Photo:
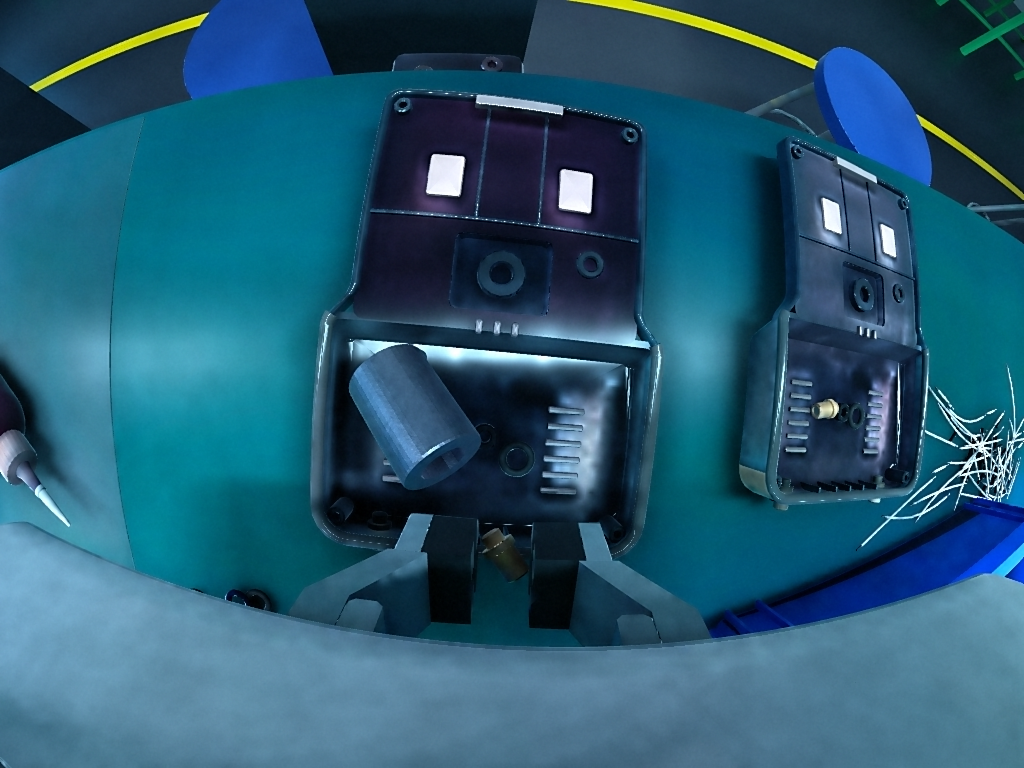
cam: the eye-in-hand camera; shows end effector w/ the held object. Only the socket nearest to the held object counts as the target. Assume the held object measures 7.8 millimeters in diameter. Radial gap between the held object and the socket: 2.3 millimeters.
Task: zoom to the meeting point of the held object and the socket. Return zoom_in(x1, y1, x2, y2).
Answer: zoom_in(340, 410, 540, 610)
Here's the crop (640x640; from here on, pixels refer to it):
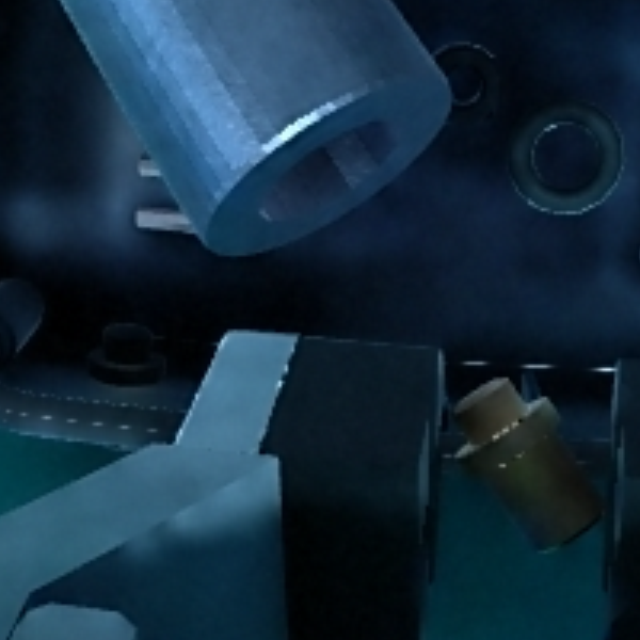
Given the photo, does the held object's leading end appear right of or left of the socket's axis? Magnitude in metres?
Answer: Left, 0.0004 m
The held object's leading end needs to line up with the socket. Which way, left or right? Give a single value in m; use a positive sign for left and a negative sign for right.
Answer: -0.0004
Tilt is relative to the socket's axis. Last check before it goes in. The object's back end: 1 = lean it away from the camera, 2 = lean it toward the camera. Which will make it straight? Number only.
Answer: 2
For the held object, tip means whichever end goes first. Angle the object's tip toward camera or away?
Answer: away
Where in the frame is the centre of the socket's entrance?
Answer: [331, 171]
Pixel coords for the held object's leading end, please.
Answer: [476, 392]
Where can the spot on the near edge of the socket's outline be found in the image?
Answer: [316, 147]
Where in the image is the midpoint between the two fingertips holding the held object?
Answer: [526, 426]
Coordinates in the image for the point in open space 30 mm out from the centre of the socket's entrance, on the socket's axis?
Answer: [566, 509]
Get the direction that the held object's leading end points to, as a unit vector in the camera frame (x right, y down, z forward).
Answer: [-0.55, -0.82, 0.15]
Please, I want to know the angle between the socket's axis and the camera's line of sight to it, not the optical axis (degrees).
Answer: 71.3°
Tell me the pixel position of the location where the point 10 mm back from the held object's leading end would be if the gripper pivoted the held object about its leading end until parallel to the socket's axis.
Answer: [559, 509]
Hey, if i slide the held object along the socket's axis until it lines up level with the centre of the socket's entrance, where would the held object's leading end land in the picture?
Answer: [323, 168]
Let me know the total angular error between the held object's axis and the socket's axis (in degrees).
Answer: 13.5°
